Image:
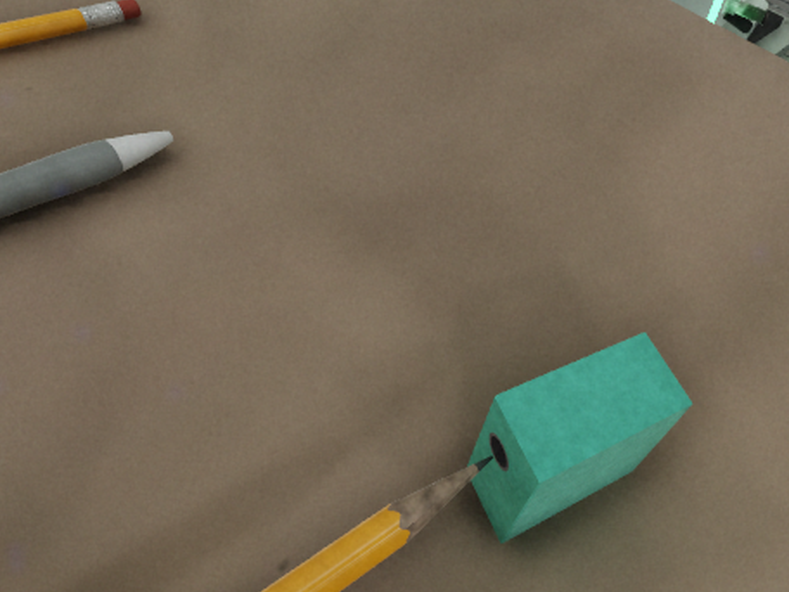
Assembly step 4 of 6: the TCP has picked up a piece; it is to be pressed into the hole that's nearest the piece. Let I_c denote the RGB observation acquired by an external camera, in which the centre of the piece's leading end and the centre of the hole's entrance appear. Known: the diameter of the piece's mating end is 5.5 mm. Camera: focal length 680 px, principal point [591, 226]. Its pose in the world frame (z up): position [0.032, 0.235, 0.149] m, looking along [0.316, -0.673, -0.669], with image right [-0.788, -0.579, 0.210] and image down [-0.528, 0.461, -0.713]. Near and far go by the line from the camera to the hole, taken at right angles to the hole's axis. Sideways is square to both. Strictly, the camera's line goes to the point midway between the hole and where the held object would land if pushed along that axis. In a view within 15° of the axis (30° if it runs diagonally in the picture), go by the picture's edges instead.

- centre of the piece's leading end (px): [492, 456]
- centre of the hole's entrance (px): [498, 451]
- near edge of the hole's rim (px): [503, 449]
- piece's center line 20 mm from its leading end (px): [397, 523]
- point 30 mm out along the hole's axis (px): [341, 526]
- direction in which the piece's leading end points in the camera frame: [0.73, -0.38, 0.56]
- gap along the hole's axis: 2.0 mm
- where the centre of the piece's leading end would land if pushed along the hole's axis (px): [502, 452]
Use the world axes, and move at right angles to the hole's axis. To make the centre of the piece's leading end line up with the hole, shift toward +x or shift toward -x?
+x
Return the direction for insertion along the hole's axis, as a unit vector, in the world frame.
[-0.35, -0.94, 0.00]
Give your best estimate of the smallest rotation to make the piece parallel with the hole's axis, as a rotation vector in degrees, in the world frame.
[3, -1, -9]
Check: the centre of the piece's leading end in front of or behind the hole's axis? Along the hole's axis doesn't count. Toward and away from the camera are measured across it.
in front
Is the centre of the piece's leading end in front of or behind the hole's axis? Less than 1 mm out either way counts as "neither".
in front
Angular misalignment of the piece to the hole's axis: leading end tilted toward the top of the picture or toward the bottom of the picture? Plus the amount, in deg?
9° up
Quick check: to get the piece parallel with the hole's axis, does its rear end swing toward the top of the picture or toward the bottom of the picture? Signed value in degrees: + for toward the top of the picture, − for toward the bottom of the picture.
9
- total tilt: 9°
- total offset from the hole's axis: 1.9 mm
